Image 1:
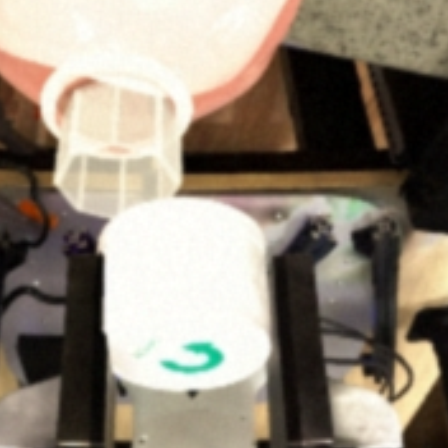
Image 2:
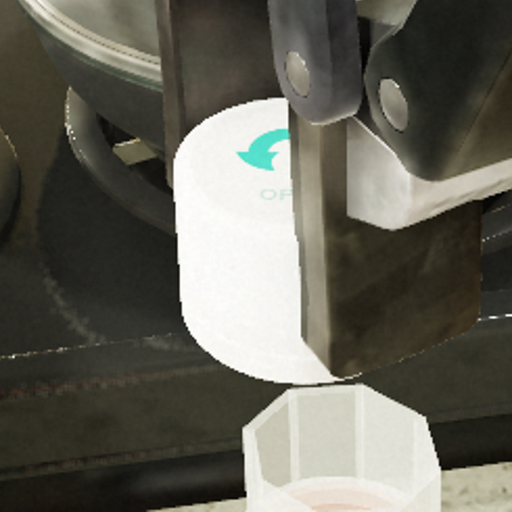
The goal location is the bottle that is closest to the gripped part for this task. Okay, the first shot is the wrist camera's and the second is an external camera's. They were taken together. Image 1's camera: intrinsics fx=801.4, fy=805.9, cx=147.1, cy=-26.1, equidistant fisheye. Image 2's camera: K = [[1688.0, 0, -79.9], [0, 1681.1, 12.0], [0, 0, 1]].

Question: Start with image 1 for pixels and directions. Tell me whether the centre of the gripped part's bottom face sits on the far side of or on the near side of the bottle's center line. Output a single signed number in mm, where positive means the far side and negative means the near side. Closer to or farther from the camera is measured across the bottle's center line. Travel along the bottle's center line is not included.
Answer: 1.2
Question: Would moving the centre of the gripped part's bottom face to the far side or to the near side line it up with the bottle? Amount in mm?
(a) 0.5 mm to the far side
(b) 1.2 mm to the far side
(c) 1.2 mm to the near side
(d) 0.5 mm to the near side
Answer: c
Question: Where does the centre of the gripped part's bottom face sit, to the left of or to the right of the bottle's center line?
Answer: right
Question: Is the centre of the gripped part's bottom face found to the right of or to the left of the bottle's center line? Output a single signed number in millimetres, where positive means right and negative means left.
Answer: 12.4
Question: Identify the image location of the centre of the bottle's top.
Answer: [117, 183]
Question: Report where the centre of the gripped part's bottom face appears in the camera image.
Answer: [181, 248]
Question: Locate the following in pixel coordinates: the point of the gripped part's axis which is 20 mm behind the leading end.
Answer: [182, 341]
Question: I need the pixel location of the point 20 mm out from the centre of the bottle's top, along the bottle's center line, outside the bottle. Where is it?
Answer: [113, 268]
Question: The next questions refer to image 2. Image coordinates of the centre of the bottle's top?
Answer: [339, 448]
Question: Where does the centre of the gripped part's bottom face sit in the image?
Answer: [298, 303]
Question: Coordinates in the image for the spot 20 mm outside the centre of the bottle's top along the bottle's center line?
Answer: [337, 330]
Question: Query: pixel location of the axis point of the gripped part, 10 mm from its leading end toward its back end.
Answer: [295, 243]
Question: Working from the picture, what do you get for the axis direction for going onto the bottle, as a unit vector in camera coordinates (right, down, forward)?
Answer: [0.13, 0.86, 0.49]
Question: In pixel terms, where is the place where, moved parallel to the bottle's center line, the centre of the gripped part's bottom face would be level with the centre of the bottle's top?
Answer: [300, 385]
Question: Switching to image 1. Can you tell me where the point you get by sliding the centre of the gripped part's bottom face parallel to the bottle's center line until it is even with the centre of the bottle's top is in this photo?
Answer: [180, 188]
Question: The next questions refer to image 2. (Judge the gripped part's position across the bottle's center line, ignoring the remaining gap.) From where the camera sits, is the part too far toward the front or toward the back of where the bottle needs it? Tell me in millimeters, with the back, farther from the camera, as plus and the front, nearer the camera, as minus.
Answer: +11.5 mm
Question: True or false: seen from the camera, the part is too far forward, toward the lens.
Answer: False
